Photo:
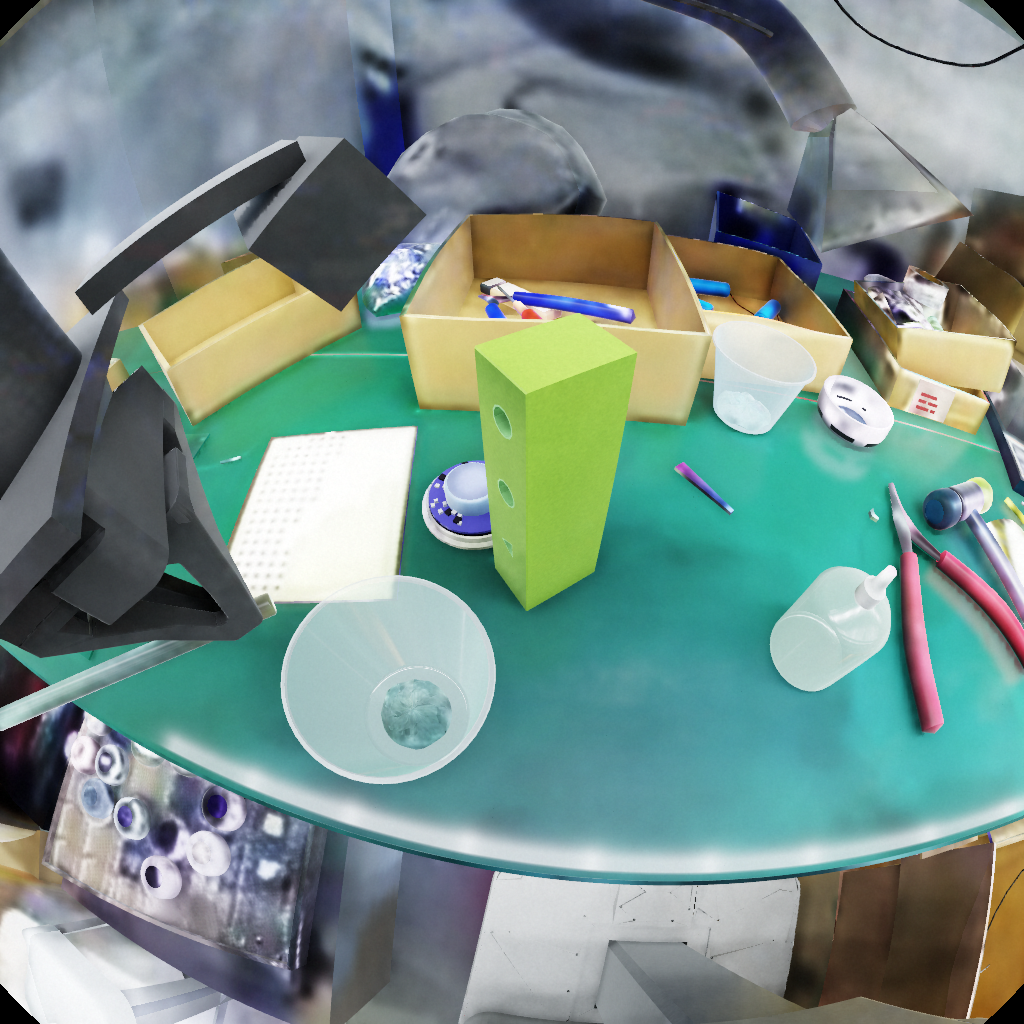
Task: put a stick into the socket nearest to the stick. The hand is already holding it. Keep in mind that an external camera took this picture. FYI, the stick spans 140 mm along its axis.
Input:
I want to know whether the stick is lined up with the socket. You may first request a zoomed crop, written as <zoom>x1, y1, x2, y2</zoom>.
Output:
<zoom>130, 350, 530, 750</zoom>
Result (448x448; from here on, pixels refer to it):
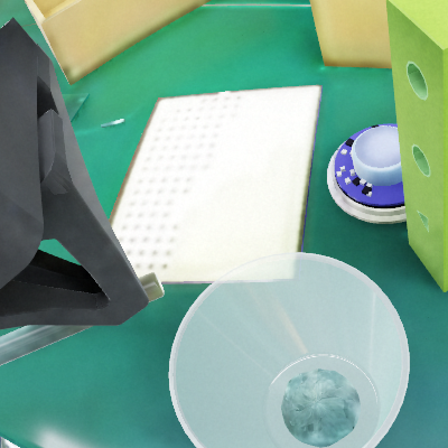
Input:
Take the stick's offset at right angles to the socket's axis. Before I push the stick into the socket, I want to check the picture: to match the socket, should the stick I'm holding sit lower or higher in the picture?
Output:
lower
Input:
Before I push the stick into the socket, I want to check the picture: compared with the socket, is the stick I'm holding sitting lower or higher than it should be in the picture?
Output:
higher
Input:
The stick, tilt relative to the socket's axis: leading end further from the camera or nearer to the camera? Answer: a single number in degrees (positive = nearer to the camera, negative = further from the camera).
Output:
-6
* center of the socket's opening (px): [421, 160]
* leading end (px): [160, 283]
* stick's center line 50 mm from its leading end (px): [28, 339]
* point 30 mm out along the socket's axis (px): [341, 199]
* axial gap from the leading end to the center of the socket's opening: 95 mm
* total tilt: 7 deg
